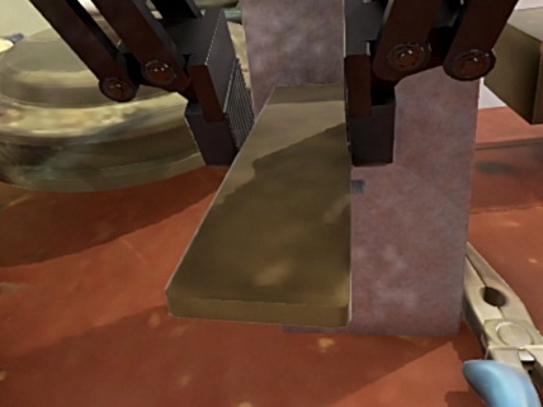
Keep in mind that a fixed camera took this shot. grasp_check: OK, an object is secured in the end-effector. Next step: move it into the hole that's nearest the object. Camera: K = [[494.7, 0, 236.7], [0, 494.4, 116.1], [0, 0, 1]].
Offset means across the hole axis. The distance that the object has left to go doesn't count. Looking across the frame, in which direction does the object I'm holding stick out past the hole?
To the left.
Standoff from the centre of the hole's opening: 3.1 mm
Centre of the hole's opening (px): x=322, y=91
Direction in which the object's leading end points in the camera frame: [0.21, -0.32, 0.92]
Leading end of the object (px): x=312, y=90
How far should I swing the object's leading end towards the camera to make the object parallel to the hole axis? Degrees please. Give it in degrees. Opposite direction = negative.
6.9
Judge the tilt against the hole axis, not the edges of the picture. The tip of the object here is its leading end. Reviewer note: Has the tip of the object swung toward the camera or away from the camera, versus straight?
The tip has swung 6.9° away from the camera.
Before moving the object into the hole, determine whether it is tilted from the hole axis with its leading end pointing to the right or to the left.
Right
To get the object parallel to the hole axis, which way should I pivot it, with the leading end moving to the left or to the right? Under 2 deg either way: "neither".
Left
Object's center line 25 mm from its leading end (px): x=304, y=117
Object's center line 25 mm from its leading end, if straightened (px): x=311, y=128
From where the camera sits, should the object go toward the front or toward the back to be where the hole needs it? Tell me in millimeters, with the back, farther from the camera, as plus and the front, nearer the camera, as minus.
+1.6 mm
